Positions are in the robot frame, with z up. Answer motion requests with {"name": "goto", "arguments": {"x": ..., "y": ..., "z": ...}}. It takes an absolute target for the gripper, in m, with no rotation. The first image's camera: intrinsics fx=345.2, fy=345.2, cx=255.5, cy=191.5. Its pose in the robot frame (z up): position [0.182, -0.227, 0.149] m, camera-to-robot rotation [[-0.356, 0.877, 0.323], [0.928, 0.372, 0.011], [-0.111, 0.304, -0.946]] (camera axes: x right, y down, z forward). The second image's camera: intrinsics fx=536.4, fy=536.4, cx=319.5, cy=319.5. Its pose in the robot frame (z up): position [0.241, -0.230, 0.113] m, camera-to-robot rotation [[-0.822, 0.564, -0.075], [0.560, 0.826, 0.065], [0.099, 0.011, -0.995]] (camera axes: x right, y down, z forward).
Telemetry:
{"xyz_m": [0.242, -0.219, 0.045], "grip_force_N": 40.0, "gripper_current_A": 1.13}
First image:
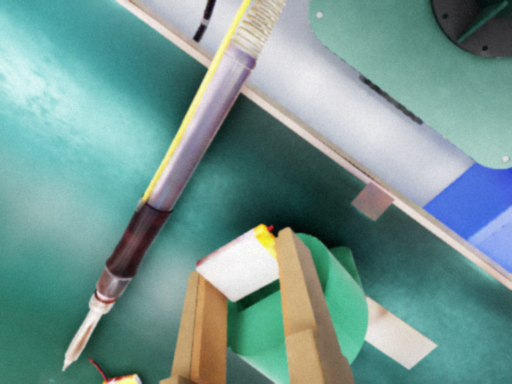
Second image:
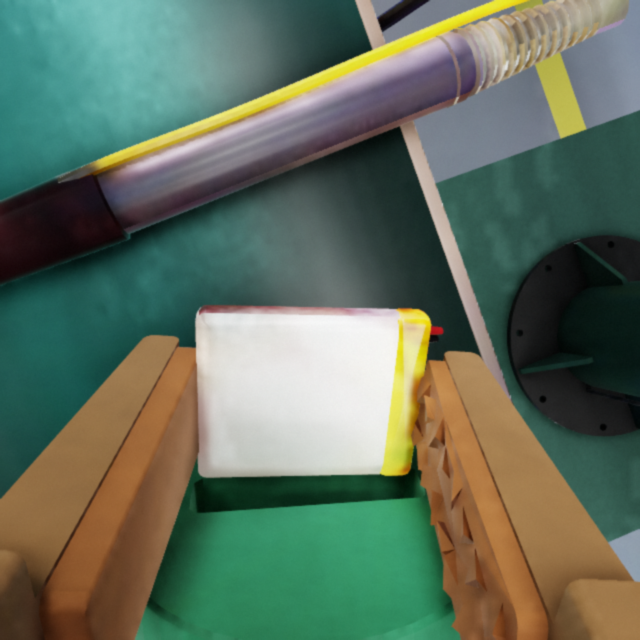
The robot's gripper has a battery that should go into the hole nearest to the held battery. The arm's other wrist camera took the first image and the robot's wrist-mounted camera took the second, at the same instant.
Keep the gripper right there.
{"name": "goto", "arguments": {"x": 0.242, "y": -0.219, "z": 0.045}}
